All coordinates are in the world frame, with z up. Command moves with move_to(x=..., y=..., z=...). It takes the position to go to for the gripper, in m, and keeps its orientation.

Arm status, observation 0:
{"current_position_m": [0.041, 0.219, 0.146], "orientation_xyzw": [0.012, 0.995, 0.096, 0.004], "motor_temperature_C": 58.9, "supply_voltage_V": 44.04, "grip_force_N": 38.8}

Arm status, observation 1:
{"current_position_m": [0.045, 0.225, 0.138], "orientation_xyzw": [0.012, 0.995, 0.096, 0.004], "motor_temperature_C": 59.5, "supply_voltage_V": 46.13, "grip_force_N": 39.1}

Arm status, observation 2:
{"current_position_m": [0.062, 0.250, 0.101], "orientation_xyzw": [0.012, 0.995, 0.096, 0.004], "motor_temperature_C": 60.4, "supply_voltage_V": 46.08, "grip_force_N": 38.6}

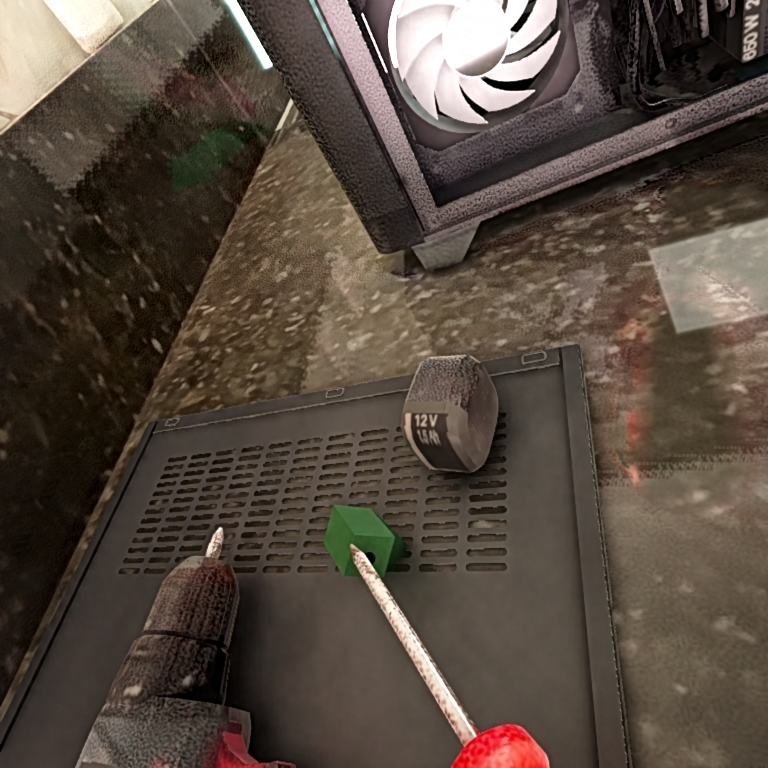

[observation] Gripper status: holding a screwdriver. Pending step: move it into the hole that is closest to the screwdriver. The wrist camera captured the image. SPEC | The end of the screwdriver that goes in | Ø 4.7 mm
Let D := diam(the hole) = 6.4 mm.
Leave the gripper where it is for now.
move_to(x=0.062, y=0.250, z=0.101)
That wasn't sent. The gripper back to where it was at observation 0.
move_to(x=0.041, y=0.219, z=0.146)
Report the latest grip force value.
38.6 N
